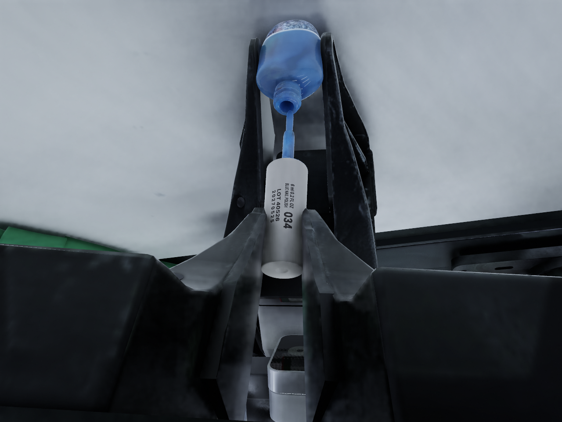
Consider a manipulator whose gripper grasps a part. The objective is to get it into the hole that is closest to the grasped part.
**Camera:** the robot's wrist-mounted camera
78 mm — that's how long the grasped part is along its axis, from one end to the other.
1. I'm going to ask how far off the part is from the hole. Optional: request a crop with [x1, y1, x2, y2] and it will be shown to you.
[230, 90, 330, 190]
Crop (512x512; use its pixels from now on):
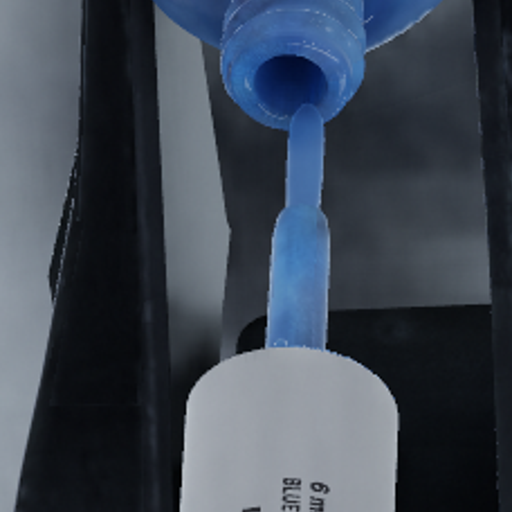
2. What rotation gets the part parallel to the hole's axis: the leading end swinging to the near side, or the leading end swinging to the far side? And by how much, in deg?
1° to the far side
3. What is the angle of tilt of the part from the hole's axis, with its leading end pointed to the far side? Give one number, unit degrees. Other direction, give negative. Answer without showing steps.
-1
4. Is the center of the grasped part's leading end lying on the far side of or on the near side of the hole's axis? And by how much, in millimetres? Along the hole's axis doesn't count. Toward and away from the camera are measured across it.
2.4 mm to the far side
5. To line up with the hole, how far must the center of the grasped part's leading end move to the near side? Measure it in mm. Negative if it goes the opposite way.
2.4
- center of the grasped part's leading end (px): (308, 109)
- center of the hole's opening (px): (290, 85)
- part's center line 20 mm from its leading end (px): (299, 279)
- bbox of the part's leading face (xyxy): [292, 97, 323, 120]
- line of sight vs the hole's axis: 41°
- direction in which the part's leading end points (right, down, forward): [0.05, -0.84, 0.54]
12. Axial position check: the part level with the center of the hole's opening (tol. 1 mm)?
yes
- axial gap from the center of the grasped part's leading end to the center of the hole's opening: 0.2 mm
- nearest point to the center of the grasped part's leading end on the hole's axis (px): (290, 86)
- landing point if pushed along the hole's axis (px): (308, 107)
